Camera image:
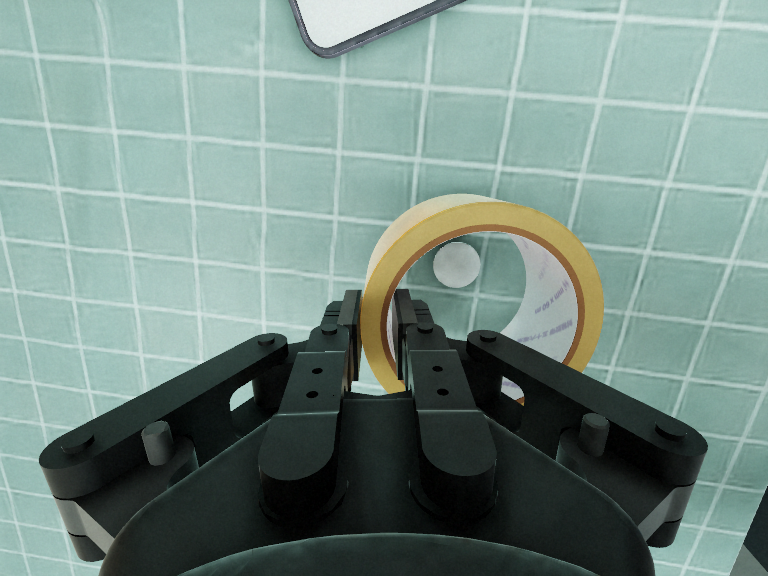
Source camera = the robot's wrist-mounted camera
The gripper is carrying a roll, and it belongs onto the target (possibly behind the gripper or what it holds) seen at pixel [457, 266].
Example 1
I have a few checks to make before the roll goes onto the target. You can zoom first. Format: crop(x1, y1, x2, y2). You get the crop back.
crop(320, 130, 610, 420)
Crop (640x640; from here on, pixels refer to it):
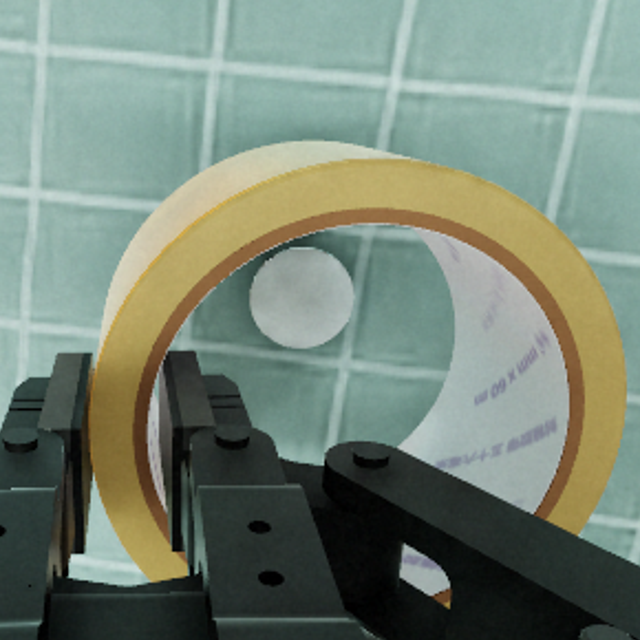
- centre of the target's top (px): (302, 300)
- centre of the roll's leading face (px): (299, 344)
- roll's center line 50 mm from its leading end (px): (351, 424)
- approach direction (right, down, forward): [0.09, -0.29, 0.95]
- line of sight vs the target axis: 14°
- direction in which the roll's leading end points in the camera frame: [0.00, -0.29, 0.96]
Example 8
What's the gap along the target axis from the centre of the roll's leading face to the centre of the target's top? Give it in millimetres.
Unclear when looking along the axis: roughly 15 to 40 mm. A look from the side would help.
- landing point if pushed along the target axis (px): (288, 309)
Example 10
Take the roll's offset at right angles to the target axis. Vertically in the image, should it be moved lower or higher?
Higher
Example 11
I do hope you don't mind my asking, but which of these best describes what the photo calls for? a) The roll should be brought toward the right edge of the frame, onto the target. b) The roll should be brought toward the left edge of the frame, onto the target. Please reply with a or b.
a
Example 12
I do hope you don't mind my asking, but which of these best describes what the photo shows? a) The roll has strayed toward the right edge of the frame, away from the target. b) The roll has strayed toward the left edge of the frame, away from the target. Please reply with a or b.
b
